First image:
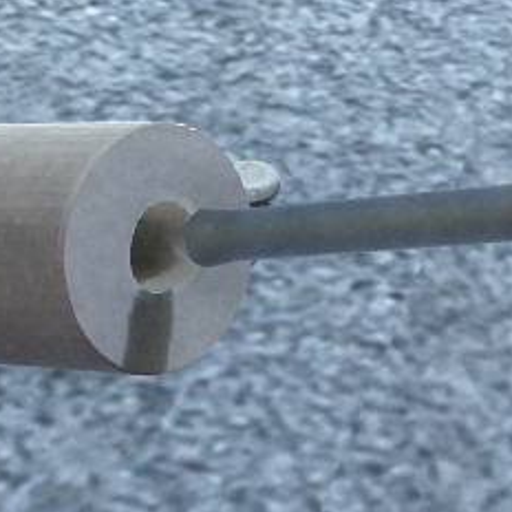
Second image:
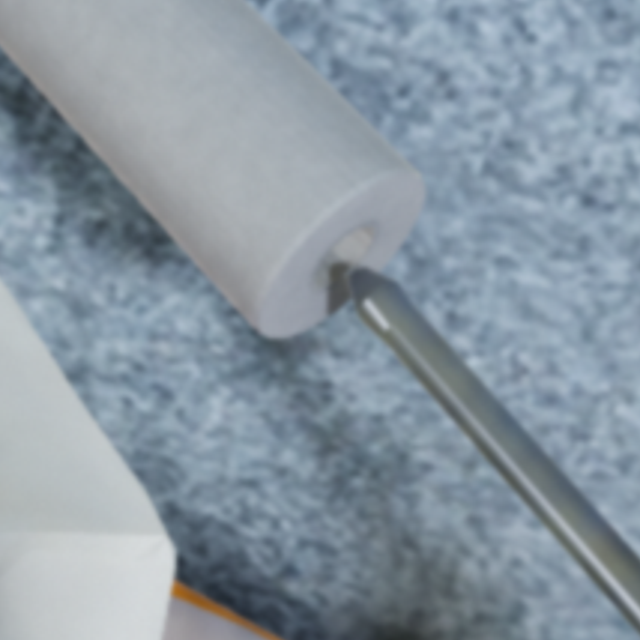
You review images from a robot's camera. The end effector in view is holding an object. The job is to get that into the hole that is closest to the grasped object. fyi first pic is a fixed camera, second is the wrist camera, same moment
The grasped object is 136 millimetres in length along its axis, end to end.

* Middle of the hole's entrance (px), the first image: (163, 247)
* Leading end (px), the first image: (180, 240)
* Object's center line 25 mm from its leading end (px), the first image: (430, 214)
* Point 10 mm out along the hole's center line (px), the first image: (259, 250)
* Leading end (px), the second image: (356, 275)
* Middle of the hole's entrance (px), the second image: (344, 257)
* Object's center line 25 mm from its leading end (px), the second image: (559, 498)
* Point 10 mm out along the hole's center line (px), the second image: (424, 341)
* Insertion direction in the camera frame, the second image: [-0.65, -0.60, 0.47]
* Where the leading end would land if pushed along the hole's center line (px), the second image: (339, 257)
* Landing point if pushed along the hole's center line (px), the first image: (160, 239)
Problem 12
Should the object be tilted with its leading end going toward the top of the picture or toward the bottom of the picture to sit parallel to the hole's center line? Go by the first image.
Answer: Up
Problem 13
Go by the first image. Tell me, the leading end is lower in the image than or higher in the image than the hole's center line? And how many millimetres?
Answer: Higher, 0.6 mm
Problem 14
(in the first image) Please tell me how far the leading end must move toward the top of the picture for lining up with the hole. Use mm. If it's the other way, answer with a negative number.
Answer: -0.6
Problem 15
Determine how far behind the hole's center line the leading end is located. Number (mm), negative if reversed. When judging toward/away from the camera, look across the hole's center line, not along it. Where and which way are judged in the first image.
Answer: -0.4
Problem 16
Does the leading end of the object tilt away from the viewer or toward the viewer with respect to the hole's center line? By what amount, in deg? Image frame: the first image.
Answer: Away, 2°
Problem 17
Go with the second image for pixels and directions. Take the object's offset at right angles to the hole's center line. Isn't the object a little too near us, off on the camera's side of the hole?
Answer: Yes
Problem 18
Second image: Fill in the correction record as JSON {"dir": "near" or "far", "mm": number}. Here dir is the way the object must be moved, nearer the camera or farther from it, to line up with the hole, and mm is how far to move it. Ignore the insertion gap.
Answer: {"dir": "far", "mm": 0.6}
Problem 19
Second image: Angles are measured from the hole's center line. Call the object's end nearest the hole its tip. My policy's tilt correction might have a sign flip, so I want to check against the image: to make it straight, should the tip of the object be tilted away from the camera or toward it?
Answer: The tip should be tilted toward the camera.
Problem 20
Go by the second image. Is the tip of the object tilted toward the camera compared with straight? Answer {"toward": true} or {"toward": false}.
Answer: {"toward": false}
